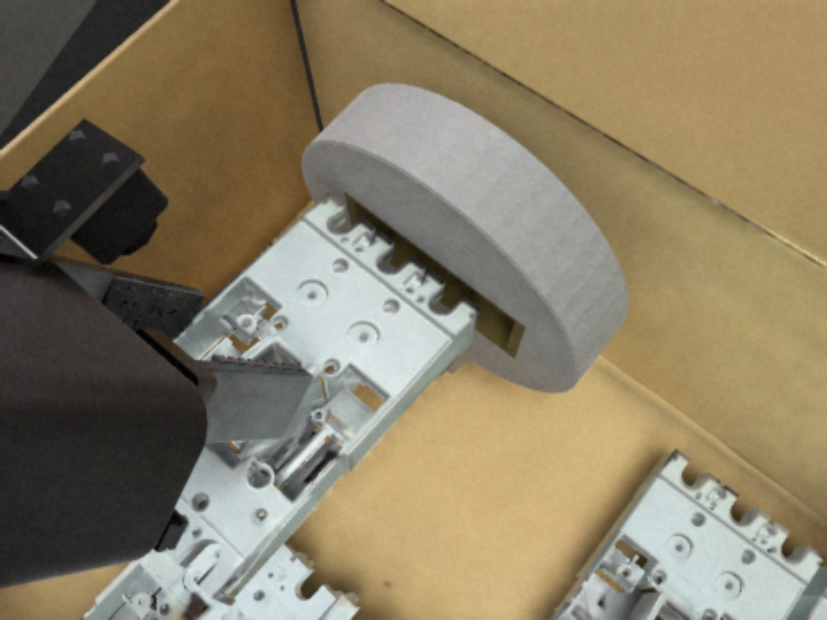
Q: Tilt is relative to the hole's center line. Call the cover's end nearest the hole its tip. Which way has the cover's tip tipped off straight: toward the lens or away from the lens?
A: Away from the lens, by 5.8°.
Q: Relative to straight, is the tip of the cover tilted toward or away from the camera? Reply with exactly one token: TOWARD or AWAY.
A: AWAY
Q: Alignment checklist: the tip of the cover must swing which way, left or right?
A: left
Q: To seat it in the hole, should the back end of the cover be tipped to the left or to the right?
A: right
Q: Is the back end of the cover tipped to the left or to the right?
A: left
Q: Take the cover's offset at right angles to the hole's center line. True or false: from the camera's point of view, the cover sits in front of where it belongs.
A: False
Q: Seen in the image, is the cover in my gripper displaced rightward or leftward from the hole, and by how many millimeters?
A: Leftward, 11 mm
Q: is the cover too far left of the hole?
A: yes
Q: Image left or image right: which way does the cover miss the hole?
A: Image left
